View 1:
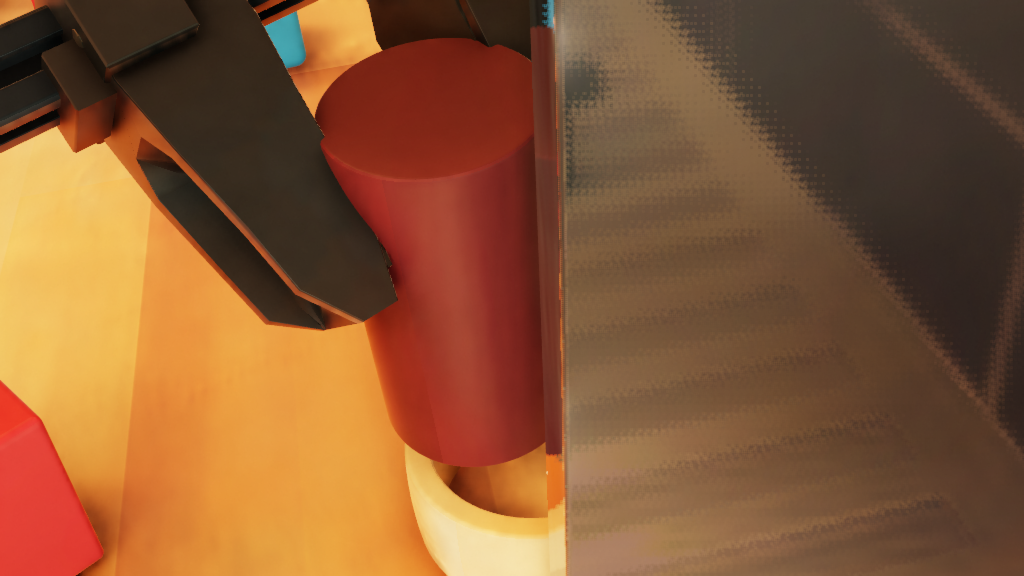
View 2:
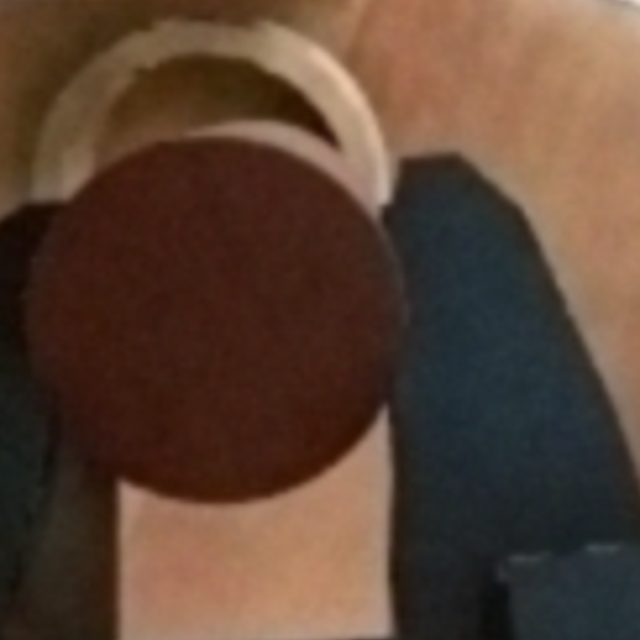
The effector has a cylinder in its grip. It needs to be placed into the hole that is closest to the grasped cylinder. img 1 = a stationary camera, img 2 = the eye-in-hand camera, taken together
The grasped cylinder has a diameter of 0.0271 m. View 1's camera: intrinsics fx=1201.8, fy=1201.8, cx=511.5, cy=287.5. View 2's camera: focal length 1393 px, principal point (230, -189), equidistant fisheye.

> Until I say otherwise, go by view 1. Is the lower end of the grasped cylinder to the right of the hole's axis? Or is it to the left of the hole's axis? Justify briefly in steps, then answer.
Leading end at (480, 391), hole at (539, 430)
Gap along the axis ≈ 9.6 mm
Pushed straight in, it lands at (488, 438)
Its miss has a component of 51.9 px to the left
Scale that way ≈ 6.75 px/mm
Offset = 51.9 / 6.75 = 7.7 mm
=> left

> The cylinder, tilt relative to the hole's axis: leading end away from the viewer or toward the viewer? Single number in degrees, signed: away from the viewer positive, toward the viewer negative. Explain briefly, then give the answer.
If it were straight, the cylinder would be seen about 47° from end-on
It's seen about 41° from end-on
Its rear end leans 47 - 41 = 6° toward the viewer, so its leading end points away from the viewer
=> 6
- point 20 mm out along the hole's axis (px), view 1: (527, 328)
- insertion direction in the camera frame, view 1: [0.10, 0.78, 0.62]
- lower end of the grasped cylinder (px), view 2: (253, 246)
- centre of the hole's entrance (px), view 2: (203, 198)
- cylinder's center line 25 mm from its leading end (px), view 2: (237, 277)
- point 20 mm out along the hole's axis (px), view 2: (172, 231)
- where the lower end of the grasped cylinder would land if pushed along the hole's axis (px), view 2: (263, 229)

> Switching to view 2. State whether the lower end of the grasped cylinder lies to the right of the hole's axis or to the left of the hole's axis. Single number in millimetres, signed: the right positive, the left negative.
6.9

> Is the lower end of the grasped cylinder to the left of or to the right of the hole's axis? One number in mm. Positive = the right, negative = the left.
6.9
